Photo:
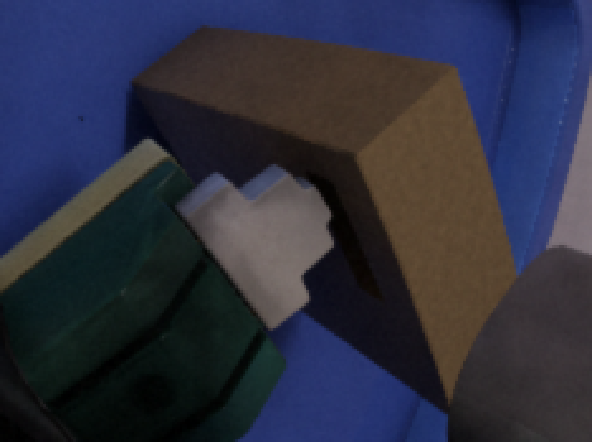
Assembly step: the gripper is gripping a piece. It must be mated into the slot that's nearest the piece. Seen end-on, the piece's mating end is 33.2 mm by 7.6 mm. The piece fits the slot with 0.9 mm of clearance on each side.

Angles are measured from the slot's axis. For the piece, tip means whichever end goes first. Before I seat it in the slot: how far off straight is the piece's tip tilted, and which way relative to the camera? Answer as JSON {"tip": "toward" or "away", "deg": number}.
{"tip": "toward", "deg": 9.6}
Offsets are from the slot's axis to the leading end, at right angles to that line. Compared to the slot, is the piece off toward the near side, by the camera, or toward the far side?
Toward the near side, 10 mm.
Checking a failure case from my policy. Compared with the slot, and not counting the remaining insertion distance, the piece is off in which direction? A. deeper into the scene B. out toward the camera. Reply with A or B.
B
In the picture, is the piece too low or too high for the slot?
It's too high in the picture.
